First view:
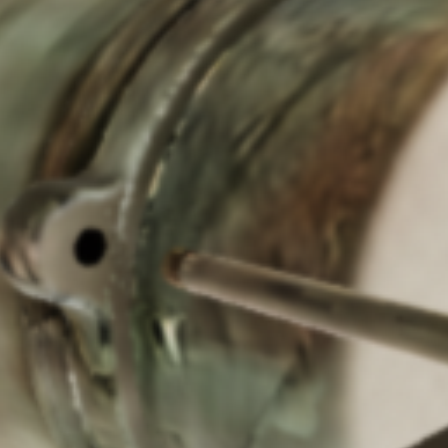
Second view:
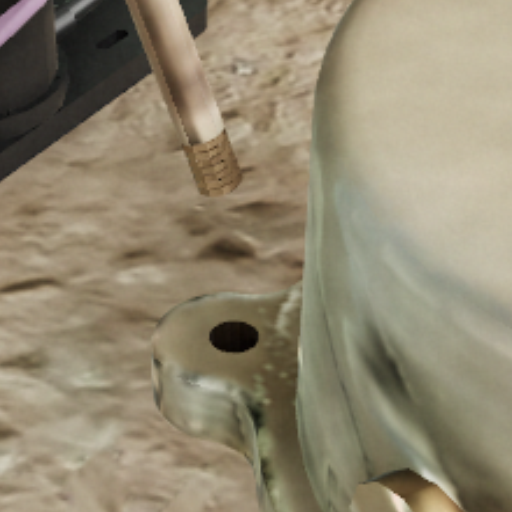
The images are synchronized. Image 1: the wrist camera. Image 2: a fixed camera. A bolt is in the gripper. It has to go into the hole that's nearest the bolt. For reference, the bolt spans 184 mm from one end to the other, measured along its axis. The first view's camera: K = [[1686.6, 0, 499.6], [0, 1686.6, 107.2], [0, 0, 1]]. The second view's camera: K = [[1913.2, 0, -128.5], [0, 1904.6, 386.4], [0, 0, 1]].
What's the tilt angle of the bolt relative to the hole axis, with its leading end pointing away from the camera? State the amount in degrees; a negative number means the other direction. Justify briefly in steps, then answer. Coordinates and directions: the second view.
If it were straight, the bolt would be seen about 54° from end-on
It's seen about 61° from end-on
Its rear end leans 61 - 54 = 7° away from the camera, so its leading end points toward the camera
=> -7
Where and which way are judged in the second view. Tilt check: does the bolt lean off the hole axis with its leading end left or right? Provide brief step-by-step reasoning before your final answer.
Leading end at (221, 186)
20 mm back along its center line: (164, 35)
If it were straight, that would be at (222, 34)
The difference has a component of 58.3 px left
At about 9.46 px/mm, that's 58.3 / 9.46 = 6.2 mm
Its rear end leans asin(6.2 / 20) = 18° that way, so its leading end points right
=> Right
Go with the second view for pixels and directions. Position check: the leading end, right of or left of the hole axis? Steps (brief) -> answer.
Leading end at (221, 186), hole at (234, 337)
Gap along the axis ≈ 21.9 mm
Pushed straight in, it lands at (220, 332)
Its miss has a component of 13.2 px left
Scale that way ≈ 8.43 px/mm
Offset = 13.2 / 8.43 = 1.6 mm
=> Left
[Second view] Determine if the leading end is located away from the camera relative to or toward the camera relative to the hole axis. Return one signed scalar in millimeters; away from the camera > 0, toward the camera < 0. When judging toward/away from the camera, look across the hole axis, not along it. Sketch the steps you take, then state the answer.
The second view: leading end at (221, 186), hole at (234, 337)
The first view: leading end at (177, 266), hole at (90, 247)
Let g be the gap along the axis, d the offset away from the second view's camera, and s the offset to the right in the second view
s ≈ -1.6 mm
In the second view it looks 17.1 mm out along the axis: 0.76 g + 0.65 d = 17.1
In the first view it looks -0.2 mm across the axis (down is positive): -0.94 d - 0.34 s = -0.2
Solving: g = 21.8 mm, d = 0.8 mm
=> 0.8
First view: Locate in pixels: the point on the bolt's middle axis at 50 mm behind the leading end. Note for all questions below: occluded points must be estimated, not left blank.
(337, 310)
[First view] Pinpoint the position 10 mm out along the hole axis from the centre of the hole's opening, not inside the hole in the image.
(132, 257)
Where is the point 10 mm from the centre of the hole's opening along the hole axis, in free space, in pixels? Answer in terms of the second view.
(234, 272)
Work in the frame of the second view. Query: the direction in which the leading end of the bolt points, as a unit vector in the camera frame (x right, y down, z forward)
[0.40, 0.77, 0.50]
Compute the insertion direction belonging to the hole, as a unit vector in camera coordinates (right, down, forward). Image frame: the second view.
[0.12, 0.74, 0.66]
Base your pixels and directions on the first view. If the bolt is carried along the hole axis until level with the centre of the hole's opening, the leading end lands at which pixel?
(81, 243)
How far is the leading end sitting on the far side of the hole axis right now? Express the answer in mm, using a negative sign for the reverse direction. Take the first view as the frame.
-1.7
